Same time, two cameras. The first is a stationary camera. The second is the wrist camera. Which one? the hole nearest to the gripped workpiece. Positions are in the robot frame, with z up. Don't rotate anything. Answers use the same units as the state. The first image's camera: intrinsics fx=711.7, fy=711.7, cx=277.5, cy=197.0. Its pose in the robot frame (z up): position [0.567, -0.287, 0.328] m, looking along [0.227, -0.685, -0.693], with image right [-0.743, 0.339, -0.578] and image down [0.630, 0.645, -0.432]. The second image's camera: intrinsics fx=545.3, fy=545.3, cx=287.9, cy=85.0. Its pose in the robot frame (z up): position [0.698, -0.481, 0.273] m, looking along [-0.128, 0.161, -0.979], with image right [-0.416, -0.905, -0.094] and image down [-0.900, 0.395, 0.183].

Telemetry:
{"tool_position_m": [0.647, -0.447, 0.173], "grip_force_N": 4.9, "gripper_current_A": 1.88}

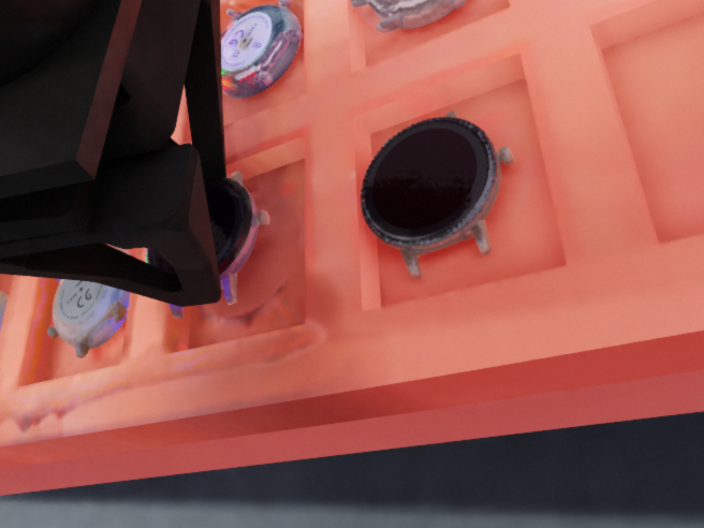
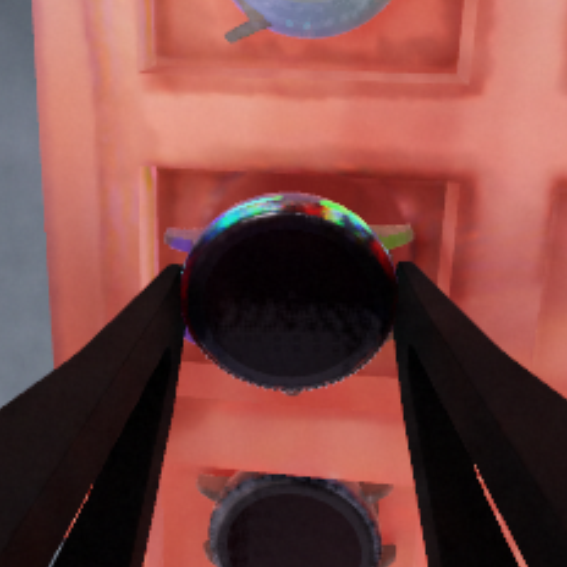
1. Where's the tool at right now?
[0.647, -0.447, 0.173]
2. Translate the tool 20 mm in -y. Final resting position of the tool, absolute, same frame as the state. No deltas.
[0.647, -0.467, 0.173]
